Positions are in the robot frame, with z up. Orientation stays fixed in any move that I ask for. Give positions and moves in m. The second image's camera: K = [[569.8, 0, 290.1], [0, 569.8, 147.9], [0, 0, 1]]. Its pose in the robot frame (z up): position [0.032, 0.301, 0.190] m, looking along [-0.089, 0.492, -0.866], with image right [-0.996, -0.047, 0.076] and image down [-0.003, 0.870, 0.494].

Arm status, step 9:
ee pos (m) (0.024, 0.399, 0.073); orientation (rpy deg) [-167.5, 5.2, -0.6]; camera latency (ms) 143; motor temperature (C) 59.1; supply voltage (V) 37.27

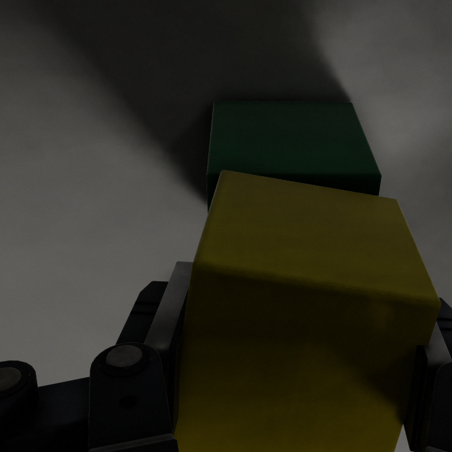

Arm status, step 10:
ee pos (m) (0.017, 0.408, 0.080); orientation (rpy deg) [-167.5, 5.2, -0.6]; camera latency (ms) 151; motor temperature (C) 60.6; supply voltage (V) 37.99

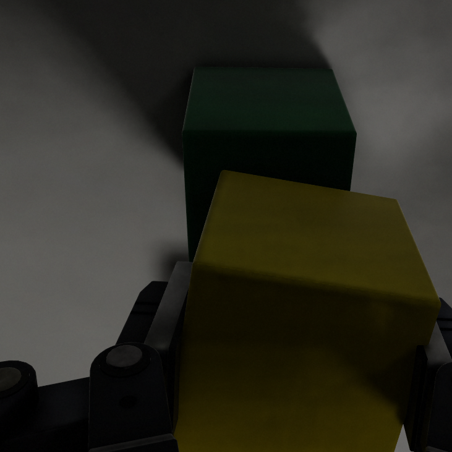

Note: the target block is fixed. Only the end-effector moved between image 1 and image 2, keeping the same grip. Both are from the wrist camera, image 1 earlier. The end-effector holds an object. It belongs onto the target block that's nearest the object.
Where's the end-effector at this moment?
(0.017, 0.408, 0.080)

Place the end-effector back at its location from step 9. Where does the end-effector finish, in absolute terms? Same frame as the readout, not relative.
(0.024, 0.399, 0.073)

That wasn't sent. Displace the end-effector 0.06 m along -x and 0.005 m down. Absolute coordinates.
(-0.043, 0.408, 0.075)
